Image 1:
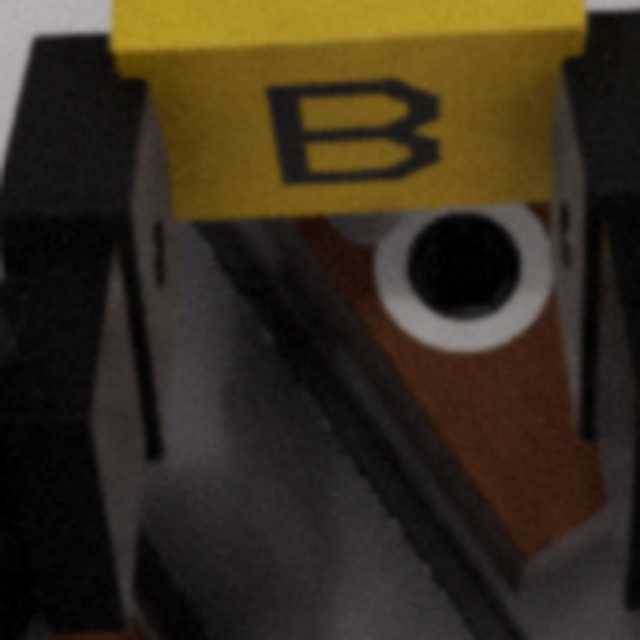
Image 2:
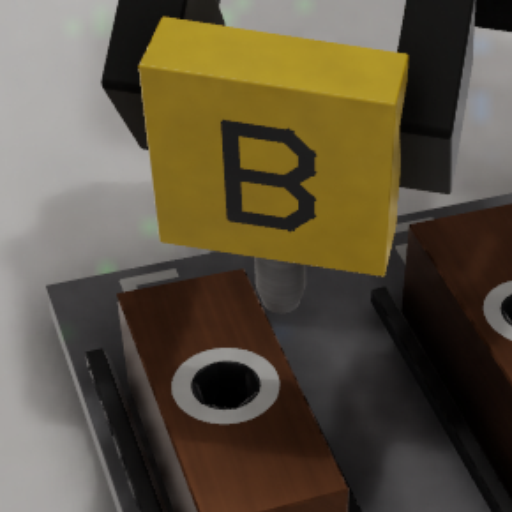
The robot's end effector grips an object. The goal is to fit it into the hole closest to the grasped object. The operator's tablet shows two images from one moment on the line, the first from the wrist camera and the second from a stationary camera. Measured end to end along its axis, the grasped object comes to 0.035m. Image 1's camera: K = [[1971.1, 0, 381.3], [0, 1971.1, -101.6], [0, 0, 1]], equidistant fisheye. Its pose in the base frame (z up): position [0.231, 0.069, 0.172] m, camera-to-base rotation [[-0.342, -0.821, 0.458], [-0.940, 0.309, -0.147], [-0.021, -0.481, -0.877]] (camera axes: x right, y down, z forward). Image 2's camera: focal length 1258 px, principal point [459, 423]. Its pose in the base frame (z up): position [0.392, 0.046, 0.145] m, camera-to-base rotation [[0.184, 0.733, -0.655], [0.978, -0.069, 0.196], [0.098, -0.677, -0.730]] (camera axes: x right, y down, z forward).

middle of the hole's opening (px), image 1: [464, 266]
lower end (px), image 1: [366, 216]
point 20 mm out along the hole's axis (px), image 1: [469, 176]
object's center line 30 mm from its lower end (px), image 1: [348, 10]
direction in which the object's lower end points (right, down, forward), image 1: [0.03, 0.54, 0.84]
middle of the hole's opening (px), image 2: [225, 384]
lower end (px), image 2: [281, 301]
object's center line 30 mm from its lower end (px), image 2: [277, 99]
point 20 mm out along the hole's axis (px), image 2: [219, 267]
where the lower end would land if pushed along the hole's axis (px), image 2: [281, 388]
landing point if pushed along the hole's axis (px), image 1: [372, 282]
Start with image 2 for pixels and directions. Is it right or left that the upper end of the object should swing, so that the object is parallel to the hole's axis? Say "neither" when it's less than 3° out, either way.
neither
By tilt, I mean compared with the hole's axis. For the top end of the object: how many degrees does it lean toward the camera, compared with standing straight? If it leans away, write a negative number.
+4°
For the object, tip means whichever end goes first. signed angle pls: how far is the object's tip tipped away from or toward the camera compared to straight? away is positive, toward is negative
+4°
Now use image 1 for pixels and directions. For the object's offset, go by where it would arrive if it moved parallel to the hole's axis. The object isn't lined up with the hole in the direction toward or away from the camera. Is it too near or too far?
Too near
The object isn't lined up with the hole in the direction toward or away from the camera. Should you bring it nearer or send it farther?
Farther
